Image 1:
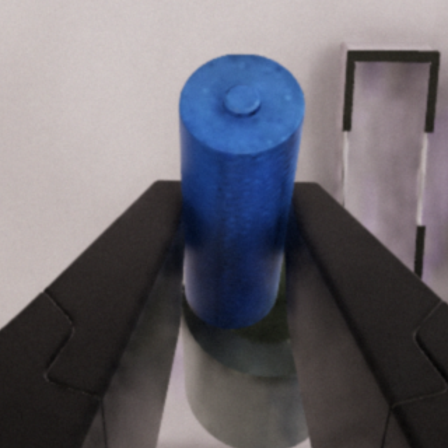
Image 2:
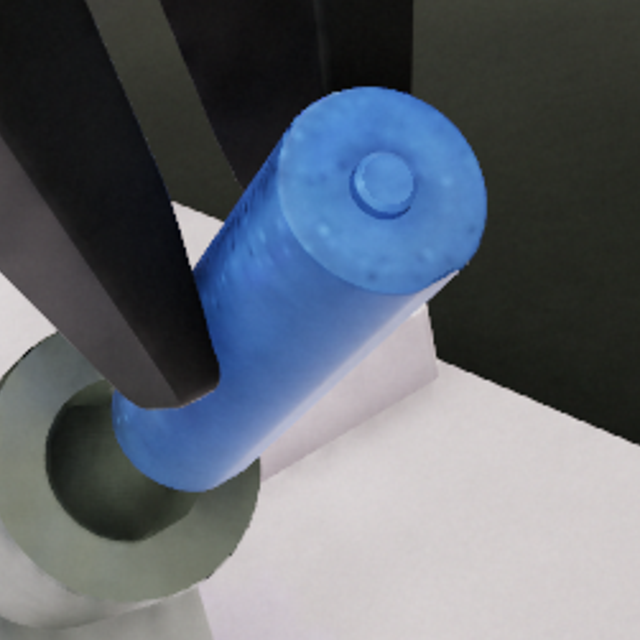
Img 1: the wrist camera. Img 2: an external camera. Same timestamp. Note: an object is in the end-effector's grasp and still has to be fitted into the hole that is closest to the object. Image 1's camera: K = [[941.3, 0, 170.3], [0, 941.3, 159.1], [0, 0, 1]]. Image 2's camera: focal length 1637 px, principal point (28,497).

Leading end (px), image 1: (230,288)
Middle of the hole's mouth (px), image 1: (265,299)
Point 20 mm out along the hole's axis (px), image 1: (271,228)
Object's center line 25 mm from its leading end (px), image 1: (234,209)
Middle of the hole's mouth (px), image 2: (125,458)
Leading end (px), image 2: (186,417)
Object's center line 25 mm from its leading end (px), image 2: (268,323)
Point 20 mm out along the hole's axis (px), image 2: (194,415)
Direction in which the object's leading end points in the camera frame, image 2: [-0.17, 0.25, 0.95]
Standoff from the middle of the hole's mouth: 4.1 mm
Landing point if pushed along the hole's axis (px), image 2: (172,426)
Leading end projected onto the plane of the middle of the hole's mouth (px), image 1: (230,301)
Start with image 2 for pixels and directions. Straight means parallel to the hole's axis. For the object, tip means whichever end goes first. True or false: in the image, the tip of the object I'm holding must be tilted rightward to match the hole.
False
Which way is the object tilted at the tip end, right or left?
Right
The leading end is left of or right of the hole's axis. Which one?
Right
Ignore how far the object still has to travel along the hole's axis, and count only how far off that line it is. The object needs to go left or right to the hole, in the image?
Left
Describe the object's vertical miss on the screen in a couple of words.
Too far up
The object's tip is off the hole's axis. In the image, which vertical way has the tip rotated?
Down
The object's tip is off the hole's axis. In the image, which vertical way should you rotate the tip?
Up
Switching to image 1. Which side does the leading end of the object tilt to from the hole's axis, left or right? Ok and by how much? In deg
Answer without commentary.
1 degree left
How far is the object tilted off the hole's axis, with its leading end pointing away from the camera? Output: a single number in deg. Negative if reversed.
6
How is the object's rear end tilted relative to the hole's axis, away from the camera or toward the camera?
Toward
